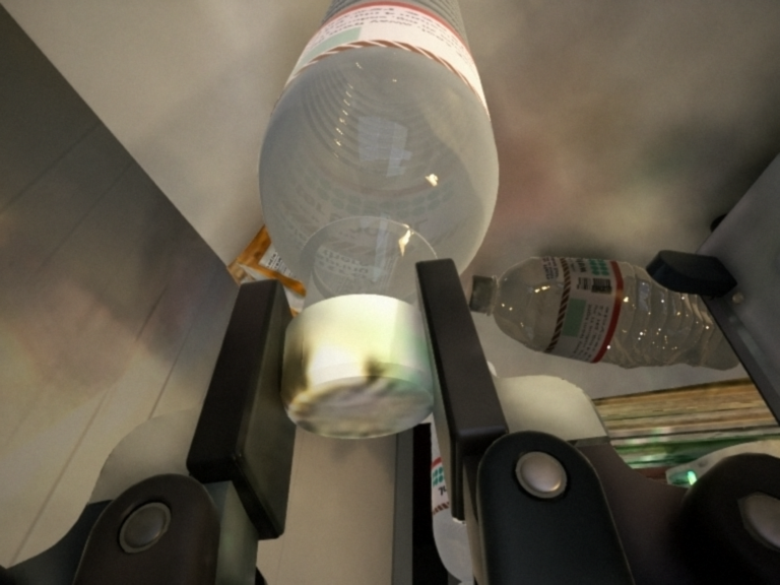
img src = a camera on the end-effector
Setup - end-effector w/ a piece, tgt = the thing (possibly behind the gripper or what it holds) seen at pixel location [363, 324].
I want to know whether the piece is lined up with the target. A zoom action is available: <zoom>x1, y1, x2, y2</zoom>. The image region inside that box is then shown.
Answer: <zoom>260, 220, 480, 440</zoom>
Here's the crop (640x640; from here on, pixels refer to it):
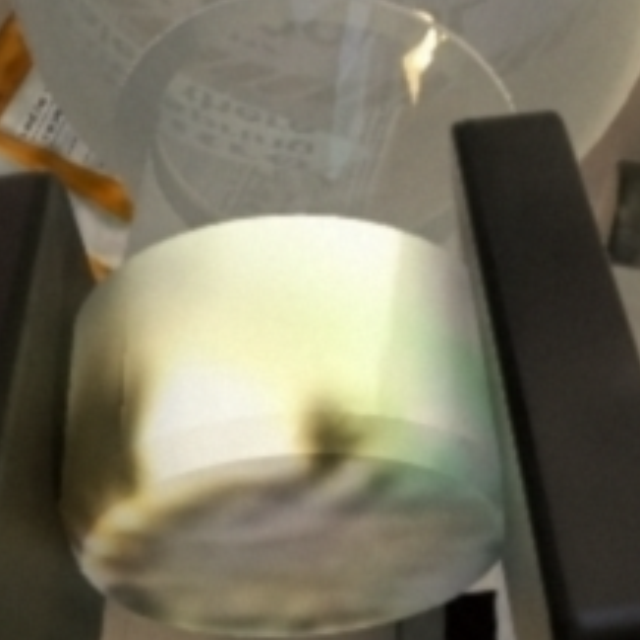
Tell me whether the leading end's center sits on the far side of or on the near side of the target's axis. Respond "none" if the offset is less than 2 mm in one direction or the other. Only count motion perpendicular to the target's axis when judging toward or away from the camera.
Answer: none
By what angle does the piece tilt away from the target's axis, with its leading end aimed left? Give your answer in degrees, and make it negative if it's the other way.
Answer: 7.3
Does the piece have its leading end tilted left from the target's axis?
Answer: Yes
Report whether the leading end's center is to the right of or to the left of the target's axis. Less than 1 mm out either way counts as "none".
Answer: none
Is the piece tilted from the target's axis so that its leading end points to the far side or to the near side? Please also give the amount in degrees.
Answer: Near side, 4.1 deg
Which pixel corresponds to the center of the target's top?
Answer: [301, 302]
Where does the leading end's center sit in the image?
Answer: [288, 348]
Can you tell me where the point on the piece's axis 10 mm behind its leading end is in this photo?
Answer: [294, 491]
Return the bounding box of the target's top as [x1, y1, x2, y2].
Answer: [119, 171, 484, 409]
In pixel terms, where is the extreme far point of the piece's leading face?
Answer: [276, 452]
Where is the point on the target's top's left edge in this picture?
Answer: [117, 283]
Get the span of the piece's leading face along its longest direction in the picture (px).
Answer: 427 px
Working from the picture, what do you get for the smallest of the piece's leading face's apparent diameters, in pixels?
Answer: 236 px
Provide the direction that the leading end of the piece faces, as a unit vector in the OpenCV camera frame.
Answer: [-0.08, -0.77, 0.63]
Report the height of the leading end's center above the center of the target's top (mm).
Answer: 3.8 mm
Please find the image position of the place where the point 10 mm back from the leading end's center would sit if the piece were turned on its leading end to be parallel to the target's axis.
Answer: [273, 484]
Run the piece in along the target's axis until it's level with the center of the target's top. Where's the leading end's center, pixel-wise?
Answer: [293, 303]
